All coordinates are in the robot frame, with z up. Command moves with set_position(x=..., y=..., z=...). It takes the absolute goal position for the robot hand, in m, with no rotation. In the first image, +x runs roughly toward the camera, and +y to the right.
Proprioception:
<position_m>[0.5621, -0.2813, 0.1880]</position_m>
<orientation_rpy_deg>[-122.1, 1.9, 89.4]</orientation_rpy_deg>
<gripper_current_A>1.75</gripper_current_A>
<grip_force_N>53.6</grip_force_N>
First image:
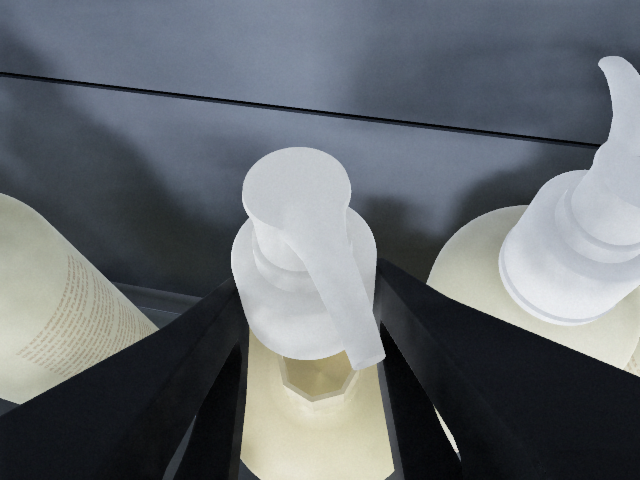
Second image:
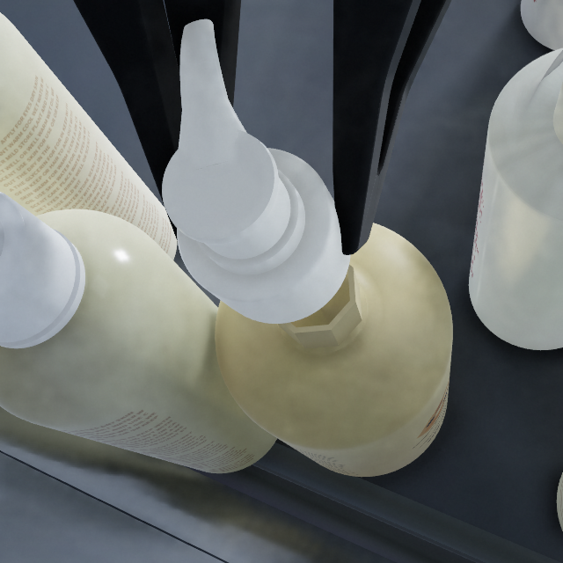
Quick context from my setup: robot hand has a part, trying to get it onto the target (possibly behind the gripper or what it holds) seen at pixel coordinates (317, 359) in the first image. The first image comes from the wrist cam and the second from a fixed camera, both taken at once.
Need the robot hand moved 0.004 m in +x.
set_position(x=0.5661, y=-0.2813, z=0.1880)
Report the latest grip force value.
53.6 N
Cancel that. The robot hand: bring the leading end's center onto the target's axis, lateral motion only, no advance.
set_position(x=0.5668, y=-0.2812, z=0.1880)
